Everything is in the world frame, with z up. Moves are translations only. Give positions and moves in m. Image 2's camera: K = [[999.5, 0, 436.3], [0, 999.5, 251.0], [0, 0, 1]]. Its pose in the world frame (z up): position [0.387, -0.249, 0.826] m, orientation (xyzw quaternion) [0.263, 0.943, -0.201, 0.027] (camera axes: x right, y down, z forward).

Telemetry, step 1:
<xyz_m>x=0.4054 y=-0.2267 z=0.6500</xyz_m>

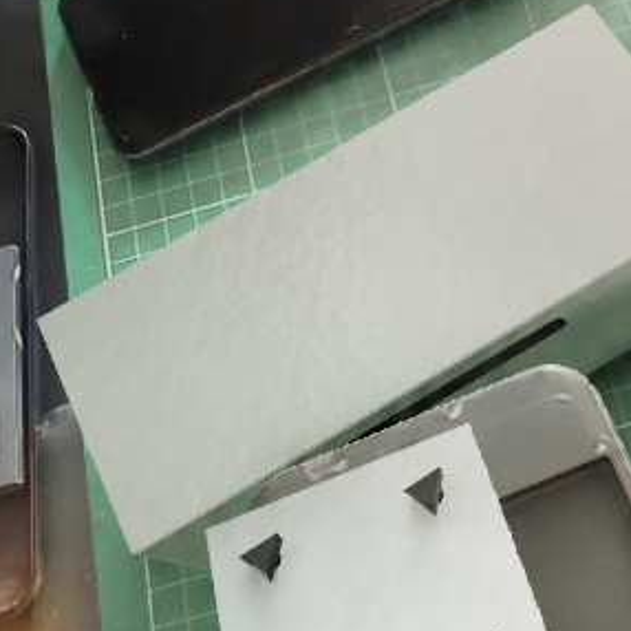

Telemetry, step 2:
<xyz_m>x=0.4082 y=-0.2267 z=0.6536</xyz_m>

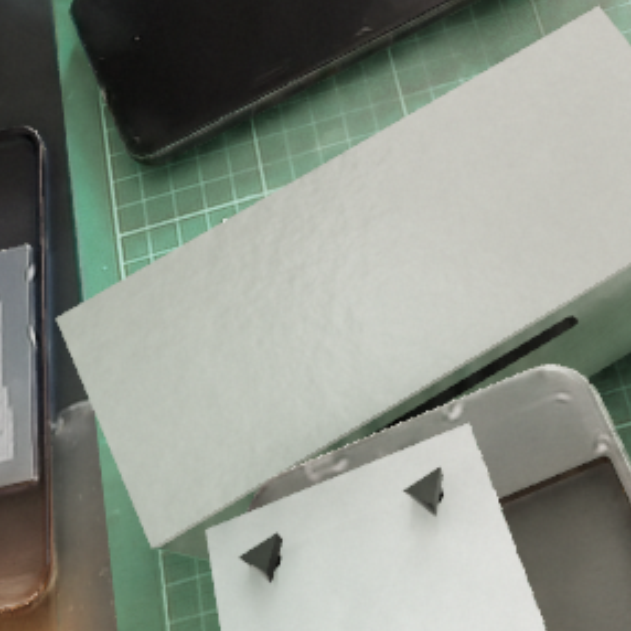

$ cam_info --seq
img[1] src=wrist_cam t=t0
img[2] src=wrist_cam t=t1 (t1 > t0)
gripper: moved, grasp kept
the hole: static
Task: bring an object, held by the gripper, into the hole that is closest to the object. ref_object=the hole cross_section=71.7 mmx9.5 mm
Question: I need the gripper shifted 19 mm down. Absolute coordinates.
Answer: x=0.4082 y=-0.2267 z=0.6346
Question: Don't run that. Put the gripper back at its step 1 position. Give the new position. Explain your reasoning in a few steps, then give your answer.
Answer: Now at x=0.4082 y=-0.2267 z=0.6536
Move by x=-0.0028 y=0.0000 z=-0.0036
x: 0.4082 - 0.0028 = 0.4054
y: -0.2267 + 0.0000 = -0.2267
z: 0.6536 - 0.0036 = 0.6500
Answer: x=0.4054 y=-0.2267 z=0.6500
